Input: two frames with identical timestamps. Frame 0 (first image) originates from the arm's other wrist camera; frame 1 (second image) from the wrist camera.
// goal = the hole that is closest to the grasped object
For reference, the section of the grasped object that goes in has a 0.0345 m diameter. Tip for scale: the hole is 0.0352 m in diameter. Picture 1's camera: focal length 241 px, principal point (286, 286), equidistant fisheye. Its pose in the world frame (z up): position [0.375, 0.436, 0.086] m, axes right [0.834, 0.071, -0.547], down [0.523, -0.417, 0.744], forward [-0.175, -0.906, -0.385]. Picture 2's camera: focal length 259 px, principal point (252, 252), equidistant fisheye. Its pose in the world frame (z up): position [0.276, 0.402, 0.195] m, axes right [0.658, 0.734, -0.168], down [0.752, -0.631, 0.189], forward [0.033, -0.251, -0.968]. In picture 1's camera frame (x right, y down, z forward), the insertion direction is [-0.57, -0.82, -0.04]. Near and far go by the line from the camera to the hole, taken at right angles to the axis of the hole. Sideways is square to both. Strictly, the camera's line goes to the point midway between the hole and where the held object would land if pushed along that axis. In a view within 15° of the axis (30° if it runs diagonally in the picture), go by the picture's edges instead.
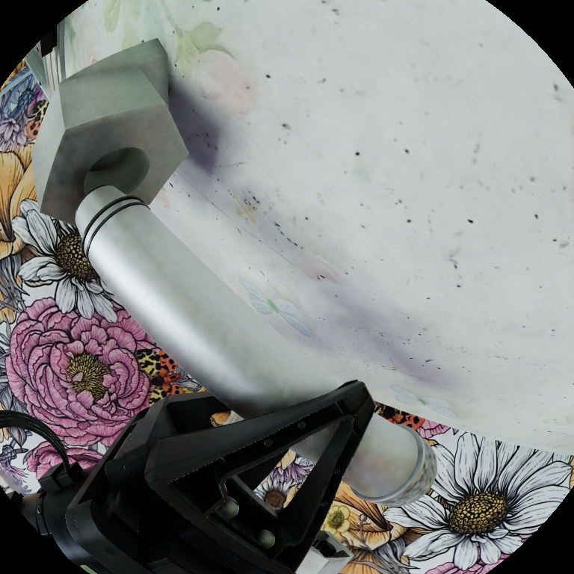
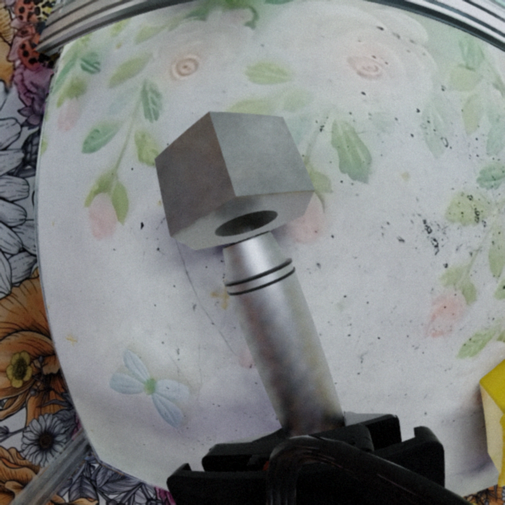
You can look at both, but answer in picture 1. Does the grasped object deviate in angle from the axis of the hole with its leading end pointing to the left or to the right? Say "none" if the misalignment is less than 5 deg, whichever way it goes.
Left
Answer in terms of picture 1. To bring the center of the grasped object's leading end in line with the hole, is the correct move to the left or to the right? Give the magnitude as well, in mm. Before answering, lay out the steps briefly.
Leading end at (96, 206), hole at (117, 176)
Gap along the axis ≈ 10.6 mm
Pushed straight in, it lands at (90, 190)
Its miss has a component of 30.5 px to the left
Scale that way ≈ 2.07 px/mm
Offset = 30.5 / 2.07 = 14.7 mm
=> Right, 14.7 mm
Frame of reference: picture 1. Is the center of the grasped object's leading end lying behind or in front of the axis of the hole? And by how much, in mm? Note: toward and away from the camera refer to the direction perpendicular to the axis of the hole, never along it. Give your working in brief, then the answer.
Picture 1: leading end at (96, 206), hole at (117, 176)
Picture 2: leading end at (245, 238), hole at (246, 224)
Let g be the gap along the axis, d the offset away from picture 1's camera, and s the offset to the right in picture 1
s ≈ -14.7 mm
In picture 1 it looks 6.9 mm out along the axis: 0.75 g + 0.66 d + 0.05 s = 6.9
In picture 2 it looks -2.3 mm across the axis (right is positive): -0.98 d + 0.18 s = -2.3
Solving: g = 10.5 mm, d = -0.4 mm
=> In front, 0.4 mm
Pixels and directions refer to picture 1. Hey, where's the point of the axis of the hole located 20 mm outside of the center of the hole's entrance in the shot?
(131, 205)
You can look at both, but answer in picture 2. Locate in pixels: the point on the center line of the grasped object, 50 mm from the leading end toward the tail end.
(280, 333)
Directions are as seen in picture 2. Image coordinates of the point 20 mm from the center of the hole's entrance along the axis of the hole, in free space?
(257, 259)
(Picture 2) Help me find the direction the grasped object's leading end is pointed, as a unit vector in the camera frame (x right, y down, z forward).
[-0.34, -0.94, -0.05]
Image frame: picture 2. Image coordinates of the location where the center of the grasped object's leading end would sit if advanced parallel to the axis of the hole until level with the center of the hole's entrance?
(239, 218)
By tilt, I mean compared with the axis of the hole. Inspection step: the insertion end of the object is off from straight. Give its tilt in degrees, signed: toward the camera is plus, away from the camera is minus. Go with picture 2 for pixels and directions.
12°
